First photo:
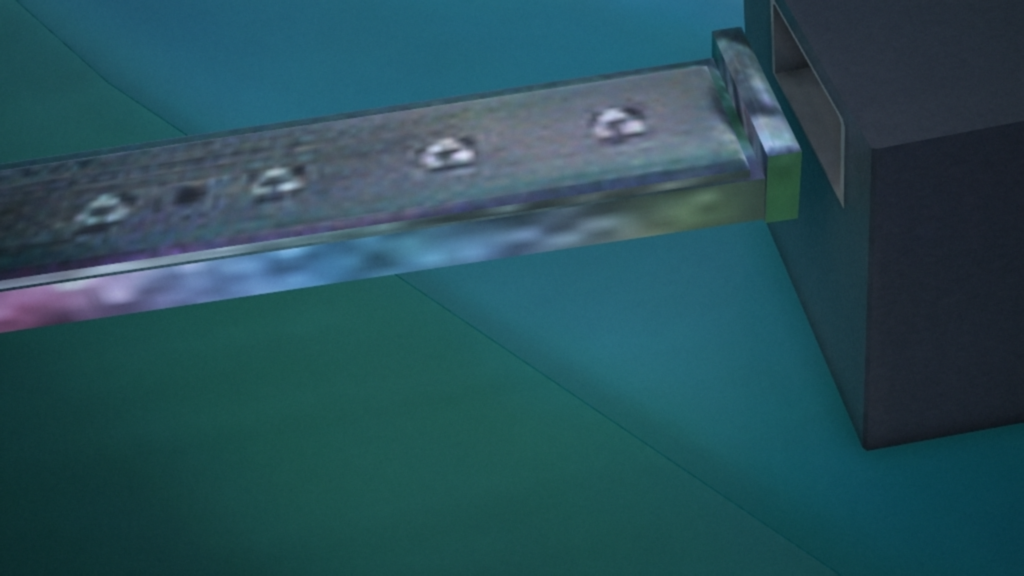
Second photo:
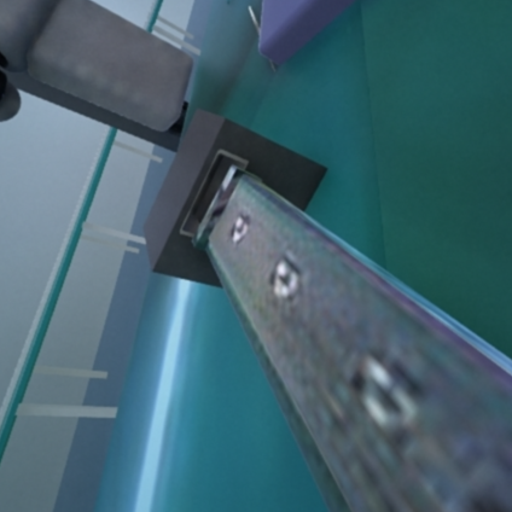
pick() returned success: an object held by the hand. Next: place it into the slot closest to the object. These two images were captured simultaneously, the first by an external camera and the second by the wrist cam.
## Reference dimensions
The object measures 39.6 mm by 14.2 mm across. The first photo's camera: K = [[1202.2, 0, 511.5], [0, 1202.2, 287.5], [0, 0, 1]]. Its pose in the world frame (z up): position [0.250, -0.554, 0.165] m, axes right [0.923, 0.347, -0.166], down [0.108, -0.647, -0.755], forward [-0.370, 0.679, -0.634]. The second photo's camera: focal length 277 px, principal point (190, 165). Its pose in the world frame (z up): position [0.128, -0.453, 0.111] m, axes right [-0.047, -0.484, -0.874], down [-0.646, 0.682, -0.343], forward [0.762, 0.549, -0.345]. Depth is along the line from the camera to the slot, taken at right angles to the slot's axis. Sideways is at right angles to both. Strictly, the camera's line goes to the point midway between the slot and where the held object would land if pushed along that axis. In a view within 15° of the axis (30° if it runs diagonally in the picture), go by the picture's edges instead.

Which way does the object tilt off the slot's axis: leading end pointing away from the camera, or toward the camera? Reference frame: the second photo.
away
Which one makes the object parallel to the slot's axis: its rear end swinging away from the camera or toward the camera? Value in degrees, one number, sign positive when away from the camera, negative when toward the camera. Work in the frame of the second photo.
3
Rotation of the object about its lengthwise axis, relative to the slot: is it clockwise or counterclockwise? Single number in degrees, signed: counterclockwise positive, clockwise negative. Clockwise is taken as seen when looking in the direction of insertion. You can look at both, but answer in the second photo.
-2
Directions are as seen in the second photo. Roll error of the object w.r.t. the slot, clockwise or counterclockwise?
clockwise
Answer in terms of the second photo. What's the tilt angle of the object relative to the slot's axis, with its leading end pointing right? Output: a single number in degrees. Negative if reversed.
1
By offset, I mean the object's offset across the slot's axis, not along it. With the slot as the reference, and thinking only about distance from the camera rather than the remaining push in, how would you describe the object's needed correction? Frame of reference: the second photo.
Closer to the camera
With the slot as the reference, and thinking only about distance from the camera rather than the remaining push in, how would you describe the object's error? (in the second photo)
Further from the camera than the target
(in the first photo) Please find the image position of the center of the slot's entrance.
(804, 94)
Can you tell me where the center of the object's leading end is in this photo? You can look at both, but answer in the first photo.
(768, 116)
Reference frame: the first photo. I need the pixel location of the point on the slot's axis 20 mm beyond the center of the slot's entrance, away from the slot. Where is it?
(688, 117)
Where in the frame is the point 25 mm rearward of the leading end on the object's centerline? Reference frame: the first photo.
(625, 137)
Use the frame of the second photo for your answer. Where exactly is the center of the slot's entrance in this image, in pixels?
(213, 197)
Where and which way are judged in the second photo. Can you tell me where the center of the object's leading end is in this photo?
(223, 208)
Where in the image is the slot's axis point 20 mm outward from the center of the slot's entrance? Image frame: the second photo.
(229, 216)
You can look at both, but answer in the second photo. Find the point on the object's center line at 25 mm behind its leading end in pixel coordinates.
(245, 236)
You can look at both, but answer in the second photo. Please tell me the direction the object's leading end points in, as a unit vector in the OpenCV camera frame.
[-0.21, -0.26, 0.94]
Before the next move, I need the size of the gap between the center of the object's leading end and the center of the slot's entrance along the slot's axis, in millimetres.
5.9
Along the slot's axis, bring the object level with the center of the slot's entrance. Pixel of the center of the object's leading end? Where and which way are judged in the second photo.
(219, 203)
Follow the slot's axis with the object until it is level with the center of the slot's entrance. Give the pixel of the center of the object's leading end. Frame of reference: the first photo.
(802, 109)
